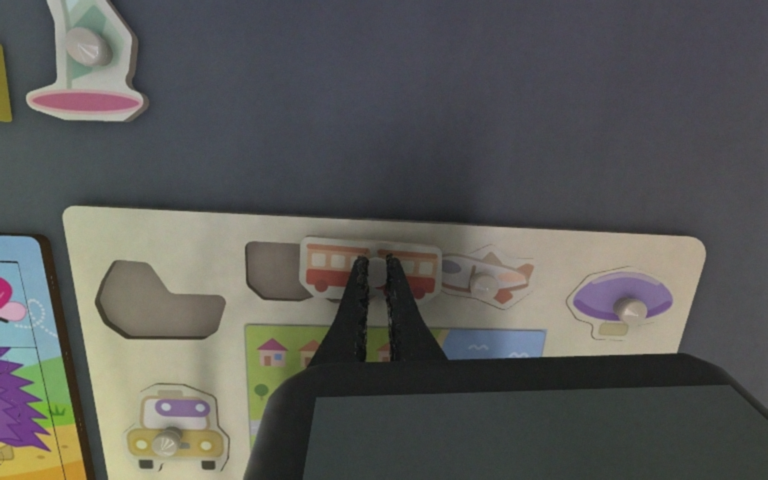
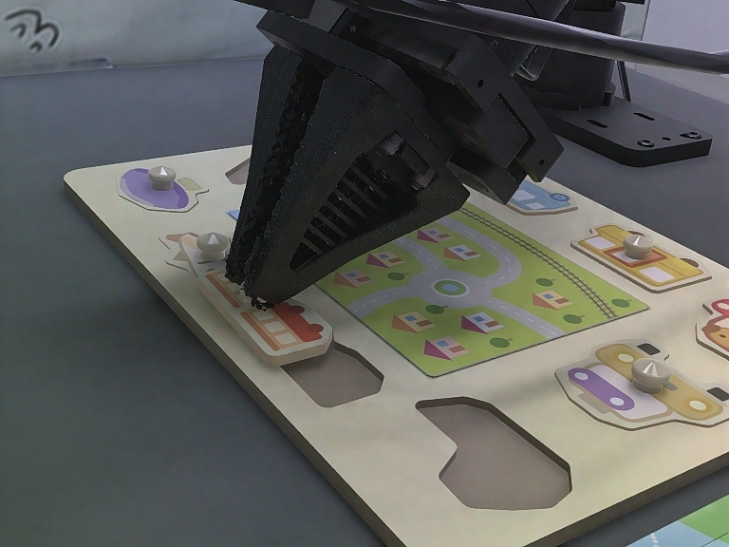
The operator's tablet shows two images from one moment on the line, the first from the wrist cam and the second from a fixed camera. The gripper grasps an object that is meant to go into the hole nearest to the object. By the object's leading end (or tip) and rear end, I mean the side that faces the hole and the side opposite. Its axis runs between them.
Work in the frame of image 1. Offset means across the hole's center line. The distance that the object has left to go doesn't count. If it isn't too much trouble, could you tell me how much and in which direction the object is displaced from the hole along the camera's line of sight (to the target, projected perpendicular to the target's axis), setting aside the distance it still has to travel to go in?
7.6 mm toward the camera
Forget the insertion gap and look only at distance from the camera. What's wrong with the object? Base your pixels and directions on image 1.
Too close to the camera.
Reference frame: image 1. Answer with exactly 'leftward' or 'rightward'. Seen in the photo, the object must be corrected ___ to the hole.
leftward
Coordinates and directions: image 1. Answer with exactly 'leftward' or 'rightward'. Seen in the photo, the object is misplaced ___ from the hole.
rightward
